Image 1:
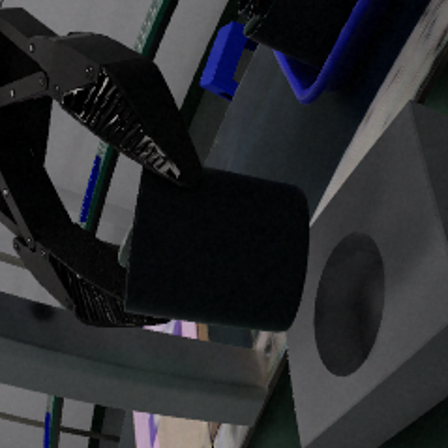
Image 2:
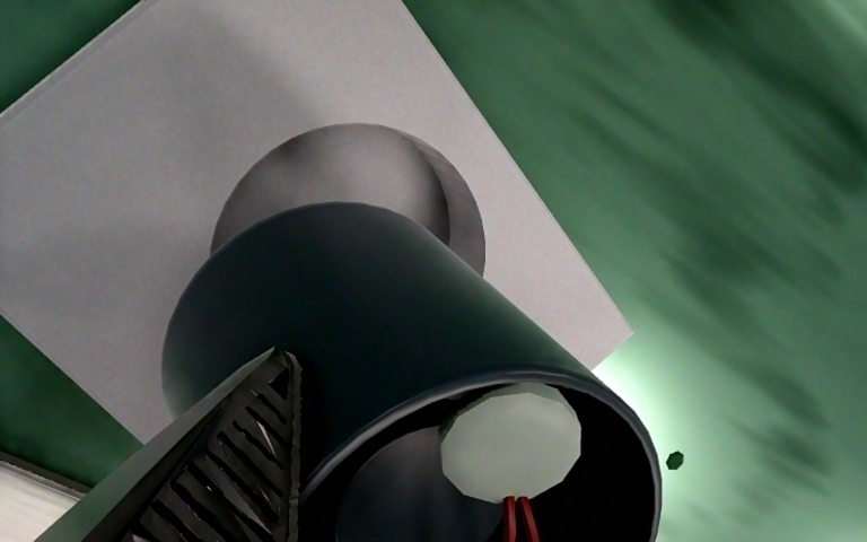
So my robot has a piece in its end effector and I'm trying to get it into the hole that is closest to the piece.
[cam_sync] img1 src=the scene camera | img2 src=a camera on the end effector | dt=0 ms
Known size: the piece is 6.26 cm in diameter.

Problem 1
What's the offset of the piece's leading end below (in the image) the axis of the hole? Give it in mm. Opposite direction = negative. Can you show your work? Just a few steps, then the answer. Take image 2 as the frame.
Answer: Leading end at (321, 347), hole at (354, 265)
Gap along the axis ≈ 26.0 mm
Pushed straight in, it lands at (297, 308)
Its miss has a component of 37.3 px down in the image
Scale that way ≈ 4.26 px/mm
Offset = 37.3 / 4.26 = 8.8 mm
=> 8.8

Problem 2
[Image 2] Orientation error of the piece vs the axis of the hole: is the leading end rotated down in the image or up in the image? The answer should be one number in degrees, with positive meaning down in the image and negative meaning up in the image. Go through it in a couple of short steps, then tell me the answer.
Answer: Leading end at (321, 347)
50 mm back along its center line: (419, 494)
If it were straight, that would be at (393, 461)
The difference has a component of 39.8 px down in the image
At about 5.97 px/mm, that's 39.8 / 5.97 = 6.7 mm
Its back end leans asin(6.7 / 50) = 8° that way, so its leading end points up in the image
=> -8

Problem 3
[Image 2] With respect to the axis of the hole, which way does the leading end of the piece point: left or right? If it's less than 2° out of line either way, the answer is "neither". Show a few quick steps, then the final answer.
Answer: Leading end at (321, 347)
50 mm back along its center line: (419, 494)
If it were straight, that would be at (393, 461)
The difference has a component of 27.2 px right
At about 6.44 px/mm, that's 27.2 / 6.44 = 4.2 mm
Its back end leans asin(4.2 / 50) = 5° that way, so its leading end points left
=> Left
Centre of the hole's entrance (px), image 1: (345, 303)
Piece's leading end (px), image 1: (290, 259)
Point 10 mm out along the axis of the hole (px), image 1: (325, 299)
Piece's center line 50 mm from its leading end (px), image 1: (176, 240)
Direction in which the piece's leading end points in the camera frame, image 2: [-0.40, -0.38, 0.84]
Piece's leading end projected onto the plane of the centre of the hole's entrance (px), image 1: (342, 271)

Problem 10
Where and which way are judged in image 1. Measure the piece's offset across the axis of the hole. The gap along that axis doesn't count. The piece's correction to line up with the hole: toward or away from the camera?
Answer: Toward

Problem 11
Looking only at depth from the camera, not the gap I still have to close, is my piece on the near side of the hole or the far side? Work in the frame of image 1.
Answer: It's on the far side.
